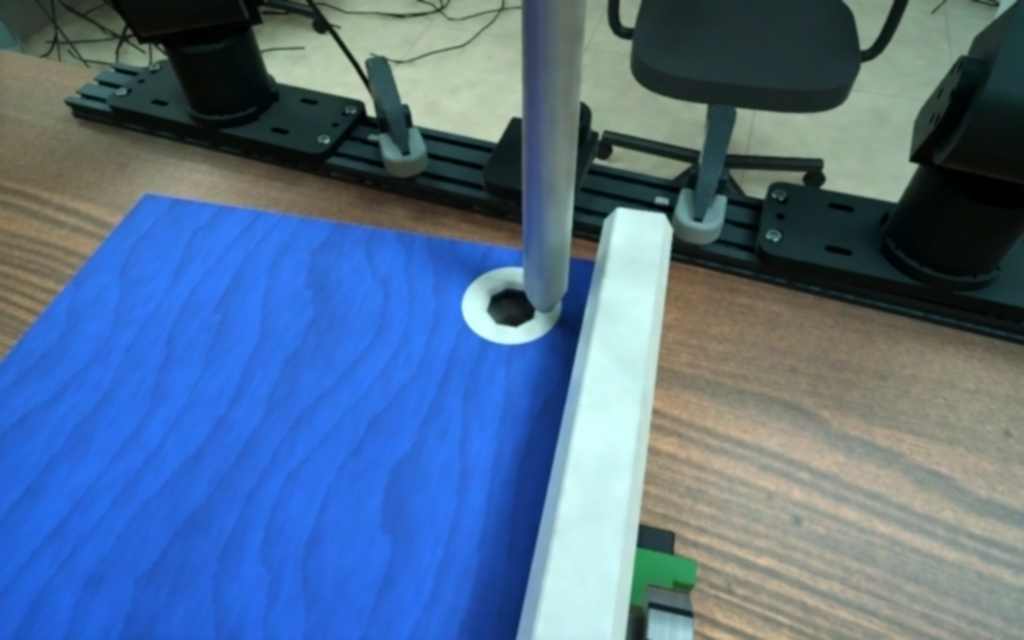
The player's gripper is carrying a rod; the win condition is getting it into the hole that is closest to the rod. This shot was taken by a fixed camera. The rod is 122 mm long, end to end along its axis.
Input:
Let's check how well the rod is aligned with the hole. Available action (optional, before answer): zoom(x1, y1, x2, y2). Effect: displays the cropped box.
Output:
zoom(440, 170, 630, 360)
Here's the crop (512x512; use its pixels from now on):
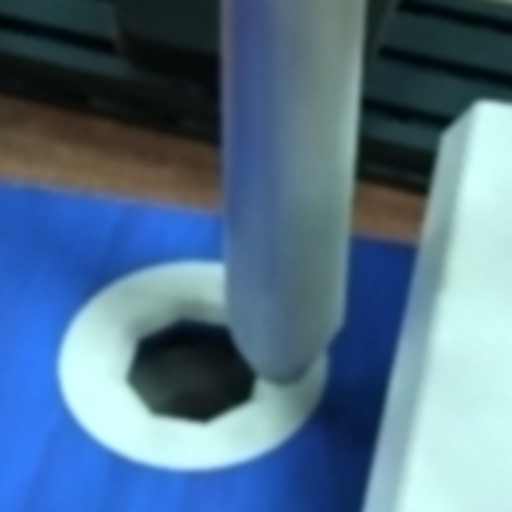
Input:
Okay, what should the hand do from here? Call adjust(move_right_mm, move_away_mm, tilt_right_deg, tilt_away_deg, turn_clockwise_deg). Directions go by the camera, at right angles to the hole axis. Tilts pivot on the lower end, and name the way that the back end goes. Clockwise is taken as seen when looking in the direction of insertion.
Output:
adjust(-5.8, 2.4, 0, -2, 0)
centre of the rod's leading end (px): [281, 370]
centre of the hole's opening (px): [193, 361]
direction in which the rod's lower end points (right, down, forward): [0.02, 0.65, 0.76]
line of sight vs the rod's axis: 42°
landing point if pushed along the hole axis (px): [281, 388]
